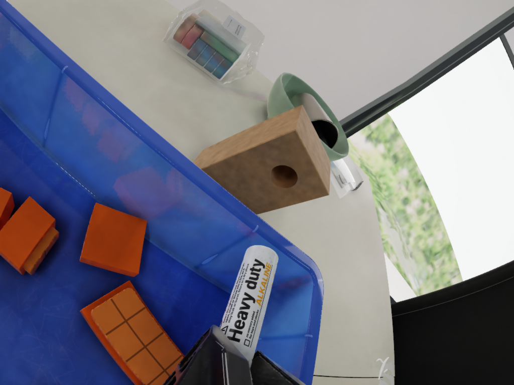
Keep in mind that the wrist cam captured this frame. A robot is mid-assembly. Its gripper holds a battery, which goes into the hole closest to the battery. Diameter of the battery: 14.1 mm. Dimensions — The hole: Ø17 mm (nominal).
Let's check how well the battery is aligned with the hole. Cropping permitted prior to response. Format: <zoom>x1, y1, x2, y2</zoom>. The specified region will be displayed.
<zoom>130, 105, 410, 385</zoom>
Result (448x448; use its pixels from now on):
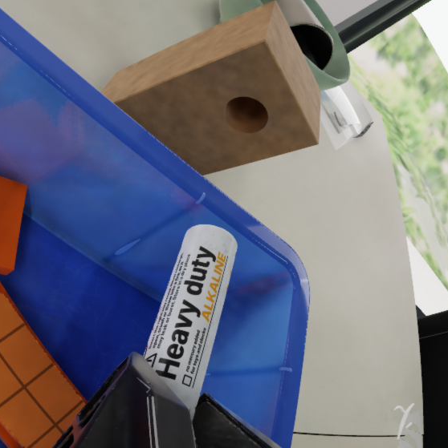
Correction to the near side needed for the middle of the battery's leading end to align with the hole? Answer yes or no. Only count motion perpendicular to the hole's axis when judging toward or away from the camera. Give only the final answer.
No
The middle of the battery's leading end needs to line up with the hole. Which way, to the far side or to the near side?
Far side
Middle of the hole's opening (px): (245, 115)
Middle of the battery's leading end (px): (211, 239)
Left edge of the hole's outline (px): (224, 109)
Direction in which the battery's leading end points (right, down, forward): [0.24, -0.63, 0.74]
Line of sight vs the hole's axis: 37°
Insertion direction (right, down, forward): [0.24, -0.63, 0.74]
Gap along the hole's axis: 61.8 mm
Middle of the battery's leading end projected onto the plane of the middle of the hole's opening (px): (249, 106)
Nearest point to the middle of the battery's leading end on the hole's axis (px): (207, 248)
